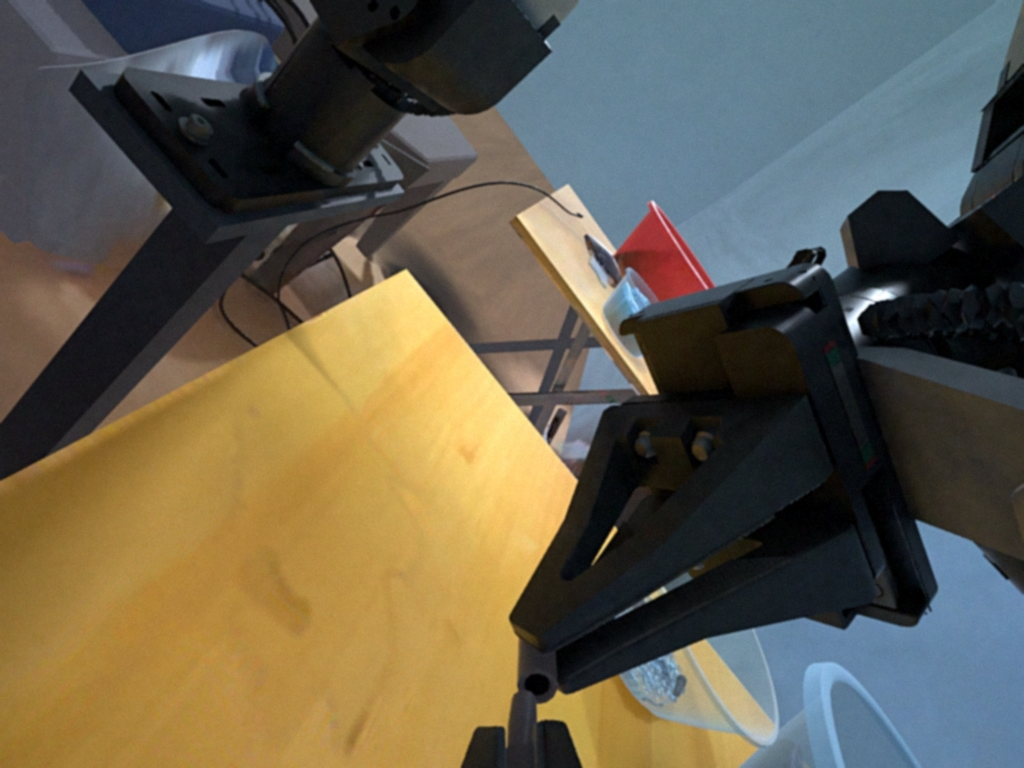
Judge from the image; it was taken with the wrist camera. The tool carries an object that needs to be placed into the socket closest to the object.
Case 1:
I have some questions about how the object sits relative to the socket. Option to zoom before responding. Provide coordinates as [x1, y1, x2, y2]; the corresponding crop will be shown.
[410, 528, 650, 768]
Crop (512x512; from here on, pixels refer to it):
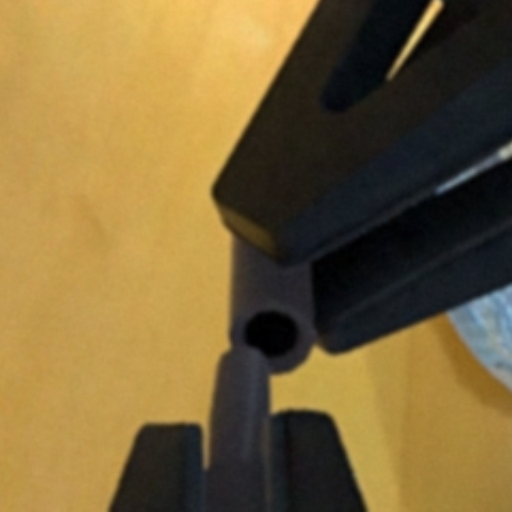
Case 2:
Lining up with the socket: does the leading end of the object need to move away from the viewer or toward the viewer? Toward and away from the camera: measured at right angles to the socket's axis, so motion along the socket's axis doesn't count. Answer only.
Away
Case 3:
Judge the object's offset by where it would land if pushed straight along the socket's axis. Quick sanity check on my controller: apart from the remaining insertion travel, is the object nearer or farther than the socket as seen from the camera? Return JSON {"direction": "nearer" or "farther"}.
{"direction": "nearer"}
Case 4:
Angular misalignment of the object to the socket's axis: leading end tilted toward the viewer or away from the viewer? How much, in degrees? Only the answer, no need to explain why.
0°
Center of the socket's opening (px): (271, 338)
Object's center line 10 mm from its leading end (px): (237, 467)
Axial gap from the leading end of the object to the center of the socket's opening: 14.5 mm
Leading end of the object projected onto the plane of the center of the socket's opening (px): (247, 256)
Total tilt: 1°
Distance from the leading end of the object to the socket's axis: 9.3 mm
